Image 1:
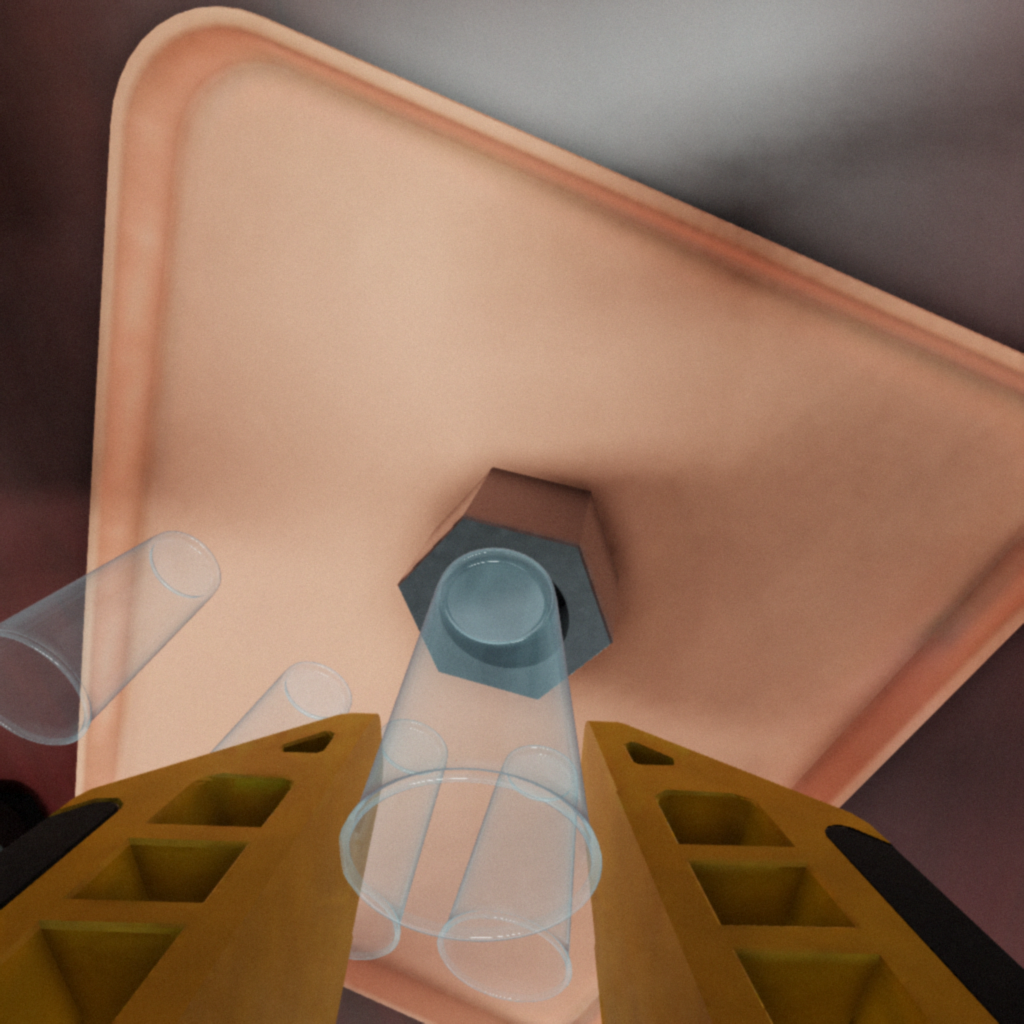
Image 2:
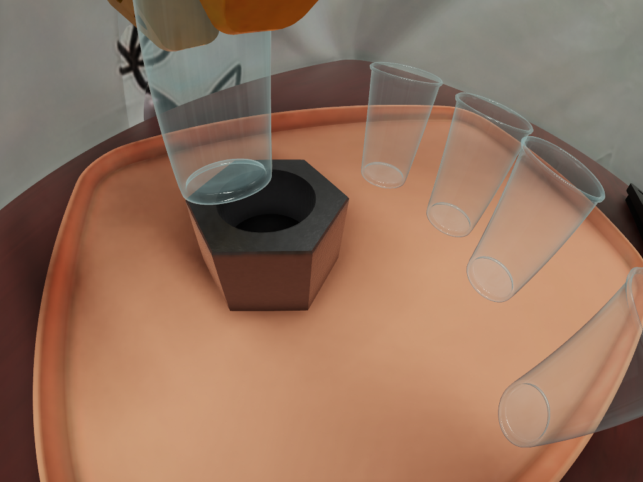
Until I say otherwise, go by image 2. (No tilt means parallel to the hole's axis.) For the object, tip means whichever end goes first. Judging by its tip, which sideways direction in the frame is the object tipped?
Right
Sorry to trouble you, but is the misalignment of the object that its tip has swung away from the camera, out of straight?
No
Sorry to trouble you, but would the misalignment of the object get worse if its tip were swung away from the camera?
No
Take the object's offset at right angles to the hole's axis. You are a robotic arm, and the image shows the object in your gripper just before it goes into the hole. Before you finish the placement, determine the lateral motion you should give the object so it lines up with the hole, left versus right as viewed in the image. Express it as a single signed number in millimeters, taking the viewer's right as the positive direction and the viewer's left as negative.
+10 mm
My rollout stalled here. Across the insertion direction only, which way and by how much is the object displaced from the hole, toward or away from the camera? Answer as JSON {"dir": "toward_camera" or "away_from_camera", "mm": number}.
{"dir": "toward_camera", "mm": 5}
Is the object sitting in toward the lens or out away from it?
in
